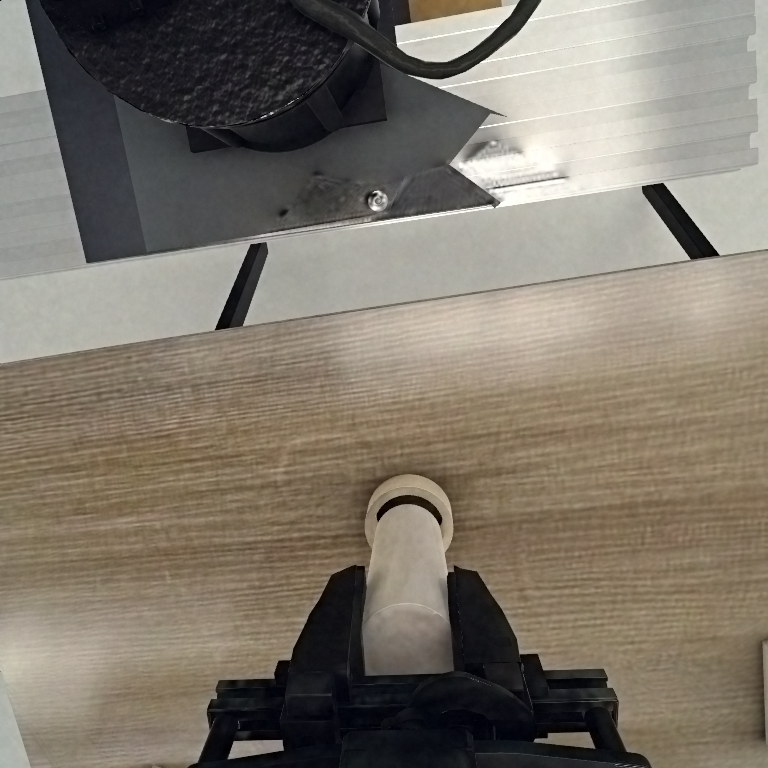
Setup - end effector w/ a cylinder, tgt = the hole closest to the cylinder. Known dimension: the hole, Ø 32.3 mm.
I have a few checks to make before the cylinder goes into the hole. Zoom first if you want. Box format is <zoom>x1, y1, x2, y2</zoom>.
<zoom>210, 400, 570, 760</zoom>
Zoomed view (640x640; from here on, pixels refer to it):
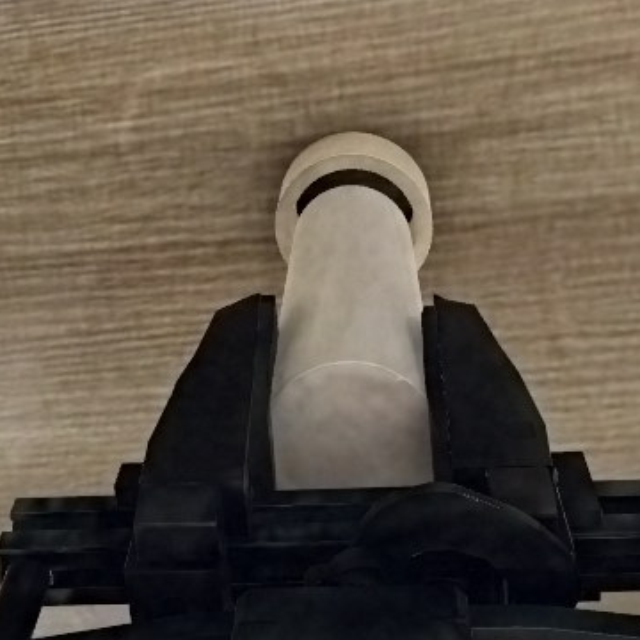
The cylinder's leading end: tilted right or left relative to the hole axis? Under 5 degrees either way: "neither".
neither
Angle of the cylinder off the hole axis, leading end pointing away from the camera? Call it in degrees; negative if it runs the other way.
7
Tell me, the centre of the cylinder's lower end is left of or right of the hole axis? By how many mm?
0 mm
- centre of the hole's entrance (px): (353, 228)
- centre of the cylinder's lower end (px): (352, 241)
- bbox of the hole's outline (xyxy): [292, 170, 414, 286]
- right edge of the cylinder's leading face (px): (411, 245)
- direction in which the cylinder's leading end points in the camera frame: [0.05, -0.08, 1.00]
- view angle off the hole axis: 26 degrees
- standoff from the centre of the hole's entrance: 8 mm
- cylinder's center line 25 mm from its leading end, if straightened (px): (350, 293)
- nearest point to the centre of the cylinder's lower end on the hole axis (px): (352, 242)
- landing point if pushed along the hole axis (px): (353, 227)
